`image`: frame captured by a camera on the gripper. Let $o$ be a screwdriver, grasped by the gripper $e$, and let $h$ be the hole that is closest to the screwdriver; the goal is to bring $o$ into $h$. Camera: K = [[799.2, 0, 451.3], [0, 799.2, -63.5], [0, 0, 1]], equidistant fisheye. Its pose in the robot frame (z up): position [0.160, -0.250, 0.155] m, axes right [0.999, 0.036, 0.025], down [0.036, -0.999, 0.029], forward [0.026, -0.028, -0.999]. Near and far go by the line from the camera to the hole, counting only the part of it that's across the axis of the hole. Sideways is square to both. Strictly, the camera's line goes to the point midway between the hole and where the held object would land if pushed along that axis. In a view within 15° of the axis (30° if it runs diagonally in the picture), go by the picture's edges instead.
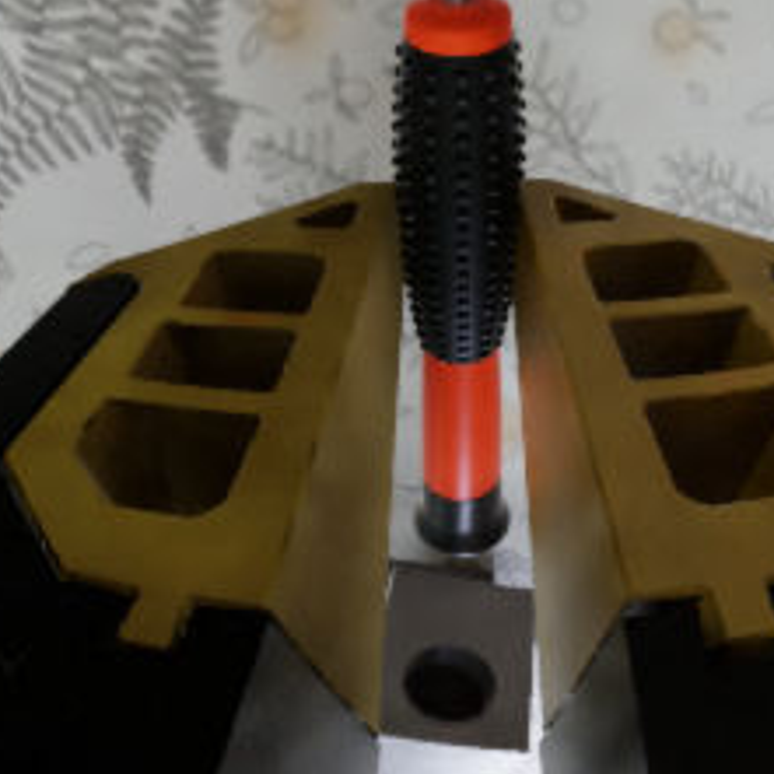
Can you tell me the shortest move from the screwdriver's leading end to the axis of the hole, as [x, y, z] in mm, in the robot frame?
[4.2, -4.7, 16.3]
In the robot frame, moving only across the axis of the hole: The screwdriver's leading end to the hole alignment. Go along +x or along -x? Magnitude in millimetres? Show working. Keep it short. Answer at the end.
Move right ≈ 10.1 mm, along [0.92, -0.21, 0.32]
Move farther from the camera ≈ -14.3 mm, along [0.36, 0.18, -0.92]
x: 10.1 × 0.92 + -14.3 × 0.36 = 4.1 mm
So: 4.1 mm +x
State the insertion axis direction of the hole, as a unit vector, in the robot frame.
[-0.14, -0.96, -0.24]
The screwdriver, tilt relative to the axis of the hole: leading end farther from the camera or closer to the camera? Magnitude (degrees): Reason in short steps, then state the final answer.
Leading end at (462, 521)
50 mm back along its center line: (460, 326)
If it were straight, that would be at (534, 318)
The difference has a component of 27.7 px closer to the camera
At about 5.2 px/mm, that's 27.7 / 5.2 = 5.3 mm
Its rear end leans asin(5.3 / 50) = 6° that way, so its leading end points farther from the camera
So: 6° farther
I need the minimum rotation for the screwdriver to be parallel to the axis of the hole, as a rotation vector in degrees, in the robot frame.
[-2, 3, -10]
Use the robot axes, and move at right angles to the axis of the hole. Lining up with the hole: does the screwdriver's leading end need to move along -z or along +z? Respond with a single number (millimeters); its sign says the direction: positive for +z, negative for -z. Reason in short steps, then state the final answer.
Move right ≈ 10.1 mm, along [0.92, -0.21, 0.32]
Move farther from the camera ≈ -14.3 mm, along [0.36, 0.18, -0.92]
z: 10.1 × 0.32 + -14.3 × -0.92 = 16.4 mm
So: 16.4
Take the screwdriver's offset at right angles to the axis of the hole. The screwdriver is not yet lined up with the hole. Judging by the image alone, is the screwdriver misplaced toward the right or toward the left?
Toward the left
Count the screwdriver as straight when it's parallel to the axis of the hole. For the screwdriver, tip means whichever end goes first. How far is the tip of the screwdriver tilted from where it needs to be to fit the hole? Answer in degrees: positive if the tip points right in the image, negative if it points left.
+9°
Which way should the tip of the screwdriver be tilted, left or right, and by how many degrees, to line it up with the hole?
Left, 9 degrees
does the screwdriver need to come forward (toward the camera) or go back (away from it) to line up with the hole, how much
forward, 14.3 mm
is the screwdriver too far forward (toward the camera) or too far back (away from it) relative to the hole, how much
too far back, 14.3 mm
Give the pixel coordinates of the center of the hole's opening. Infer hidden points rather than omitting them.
(449, 683)
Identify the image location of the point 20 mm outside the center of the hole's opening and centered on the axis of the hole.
(471, 645)
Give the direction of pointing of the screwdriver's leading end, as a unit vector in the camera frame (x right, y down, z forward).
[0.01, 0.95, 0.31]
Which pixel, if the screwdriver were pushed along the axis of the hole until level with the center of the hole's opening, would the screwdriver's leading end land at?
(427, 609)
